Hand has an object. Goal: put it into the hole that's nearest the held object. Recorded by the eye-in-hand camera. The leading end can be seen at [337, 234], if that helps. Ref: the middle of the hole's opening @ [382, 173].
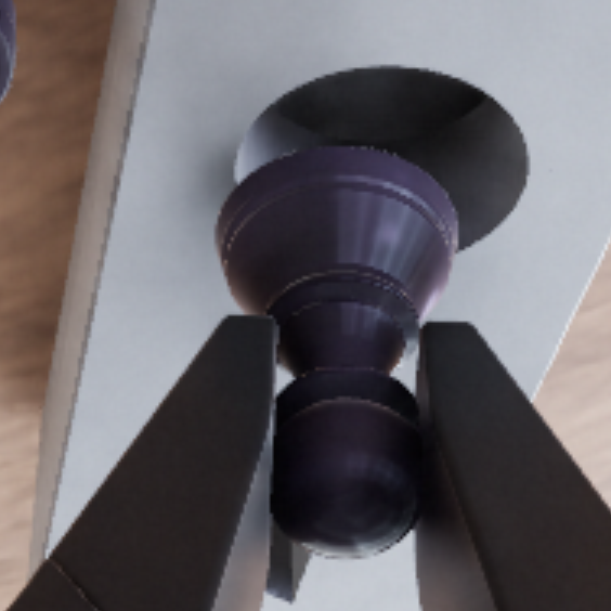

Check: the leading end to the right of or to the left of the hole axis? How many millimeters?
left, 4 mm
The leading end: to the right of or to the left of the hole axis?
left
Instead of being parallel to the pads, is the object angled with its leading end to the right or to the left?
left
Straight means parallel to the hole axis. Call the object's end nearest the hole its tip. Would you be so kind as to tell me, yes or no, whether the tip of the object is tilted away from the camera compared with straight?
Yes
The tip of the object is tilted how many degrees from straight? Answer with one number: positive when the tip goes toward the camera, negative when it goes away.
-4°
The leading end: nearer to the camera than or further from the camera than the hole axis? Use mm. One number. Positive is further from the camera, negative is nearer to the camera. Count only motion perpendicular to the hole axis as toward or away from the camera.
3
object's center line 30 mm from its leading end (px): [348, 525]
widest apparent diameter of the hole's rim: 293 px
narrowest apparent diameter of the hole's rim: 202 px
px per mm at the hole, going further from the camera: 8.4
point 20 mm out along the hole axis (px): [392, 364]
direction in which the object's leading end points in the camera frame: [-0.05, -0.73, 0.68]
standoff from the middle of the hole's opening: 4 mm
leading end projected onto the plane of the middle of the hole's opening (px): [336, 202]
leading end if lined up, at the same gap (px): [384, 205]
